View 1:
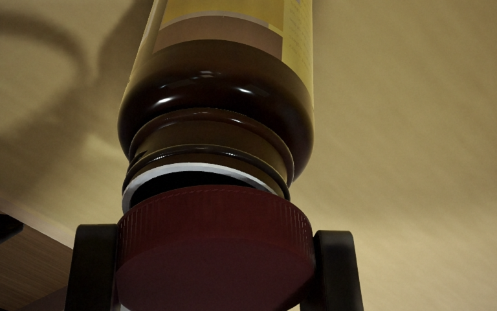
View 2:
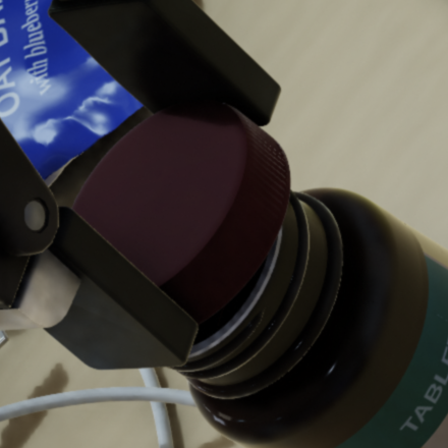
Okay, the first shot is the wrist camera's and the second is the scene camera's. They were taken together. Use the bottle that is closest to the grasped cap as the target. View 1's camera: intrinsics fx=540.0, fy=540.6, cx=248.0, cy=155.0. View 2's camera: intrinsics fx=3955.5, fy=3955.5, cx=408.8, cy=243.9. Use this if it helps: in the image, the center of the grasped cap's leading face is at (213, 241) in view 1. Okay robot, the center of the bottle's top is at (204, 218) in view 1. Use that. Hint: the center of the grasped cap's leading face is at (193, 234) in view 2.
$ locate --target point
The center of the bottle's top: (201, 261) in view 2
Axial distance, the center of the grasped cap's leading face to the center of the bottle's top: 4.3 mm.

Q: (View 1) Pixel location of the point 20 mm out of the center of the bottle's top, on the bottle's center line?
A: (191, 307)
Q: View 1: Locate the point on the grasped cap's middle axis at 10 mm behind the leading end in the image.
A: (214, 286)
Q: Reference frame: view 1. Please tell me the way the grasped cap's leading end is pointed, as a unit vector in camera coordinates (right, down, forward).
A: [-0.06, -0.78, 0.62]
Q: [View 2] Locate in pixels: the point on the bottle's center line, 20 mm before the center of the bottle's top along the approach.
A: (116, 211)
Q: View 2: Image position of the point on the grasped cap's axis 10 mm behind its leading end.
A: (154, 202)
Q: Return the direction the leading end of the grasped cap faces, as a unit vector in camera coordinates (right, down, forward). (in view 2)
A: [0.60, 0.52, 0.60]
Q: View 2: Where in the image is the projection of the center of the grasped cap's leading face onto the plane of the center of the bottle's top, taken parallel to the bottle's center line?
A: (211, 245)
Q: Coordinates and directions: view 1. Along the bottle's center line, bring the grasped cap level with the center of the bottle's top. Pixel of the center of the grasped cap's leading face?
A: (216, 224)
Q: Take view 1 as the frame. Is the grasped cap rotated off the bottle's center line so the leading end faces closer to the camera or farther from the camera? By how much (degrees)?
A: Closer, 1°
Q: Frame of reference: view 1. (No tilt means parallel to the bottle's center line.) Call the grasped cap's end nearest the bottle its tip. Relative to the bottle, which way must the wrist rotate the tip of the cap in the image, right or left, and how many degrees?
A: Right, 7 degrees
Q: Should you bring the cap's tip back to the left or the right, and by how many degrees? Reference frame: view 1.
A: The right, 7°
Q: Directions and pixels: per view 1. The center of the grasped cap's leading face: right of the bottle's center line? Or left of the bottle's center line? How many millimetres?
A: Right, 3 mm
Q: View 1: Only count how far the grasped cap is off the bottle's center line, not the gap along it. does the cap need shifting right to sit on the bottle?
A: no
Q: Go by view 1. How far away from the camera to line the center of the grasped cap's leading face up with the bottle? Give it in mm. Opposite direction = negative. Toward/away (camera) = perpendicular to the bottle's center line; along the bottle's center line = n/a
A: -2
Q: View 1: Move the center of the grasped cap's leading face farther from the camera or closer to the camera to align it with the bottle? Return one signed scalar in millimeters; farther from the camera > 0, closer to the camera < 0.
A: -2
